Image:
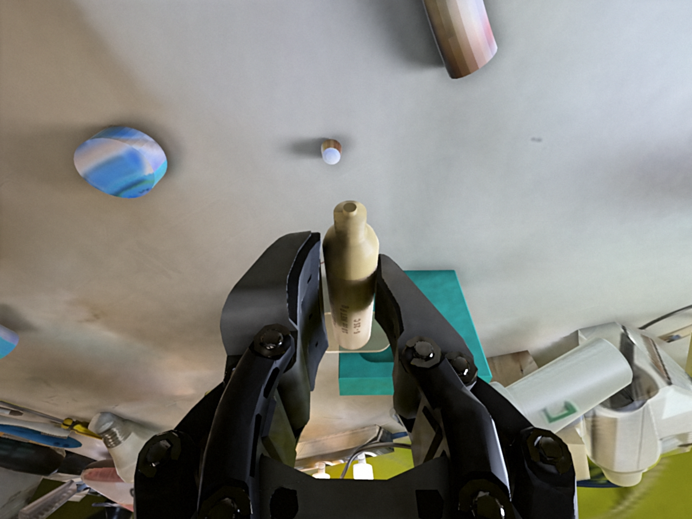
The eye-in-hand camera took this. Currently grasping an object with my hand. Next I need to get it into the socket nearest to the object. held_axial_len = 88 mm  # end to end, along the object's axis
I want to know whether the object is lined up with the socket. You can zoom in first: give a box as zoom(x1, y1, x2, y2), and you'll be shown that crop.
zoom(210, 70, 530, 390)
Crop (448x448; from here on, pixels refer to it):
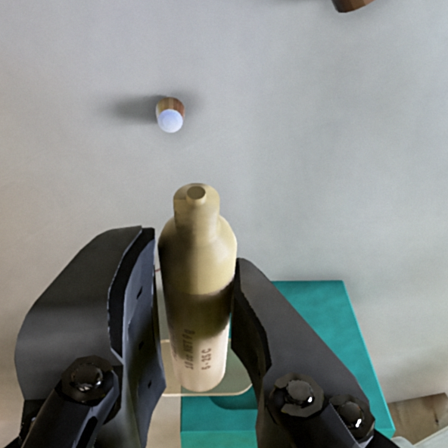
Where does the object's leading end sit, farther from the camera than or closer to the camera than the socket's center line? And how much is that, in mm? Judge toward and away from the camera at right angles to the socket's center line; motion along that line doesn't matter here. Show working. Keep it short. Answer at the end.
Leading end at [199, 367], socket at [261, 381]
Gap along the axis ≈ 12.7 mm
Pushed straight in, it lands at [199, 387]
Its miss has a component of 12.1 px closer to the camera
Scale that way ≈ 2.3 px/mm
Offset = 12.1 / 2.3 = 5.3 mm
So: Closer, 5.3 mm
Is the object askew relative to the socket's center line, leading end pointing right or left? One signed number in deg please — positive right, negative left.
-1
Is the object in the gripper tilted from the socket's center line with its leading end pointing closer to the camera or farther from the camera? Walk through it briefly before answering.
If it were straight, the object would be seen about 35° from end-on
It's seen about 23° from end-on
Its rear end leans 35 - 23 = 12° closer to the camera, so its leading end points farther from the camera
So: Farther
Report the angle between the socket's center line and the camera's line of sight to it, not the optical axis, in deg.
34 degrees
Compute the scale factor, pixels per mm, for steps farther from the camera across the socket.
2.3
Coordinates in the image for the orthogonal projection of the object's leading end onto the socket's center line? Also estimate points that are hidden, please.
[264, 361]
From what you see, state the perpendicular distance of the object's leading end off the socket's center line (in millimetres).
23.8 mm
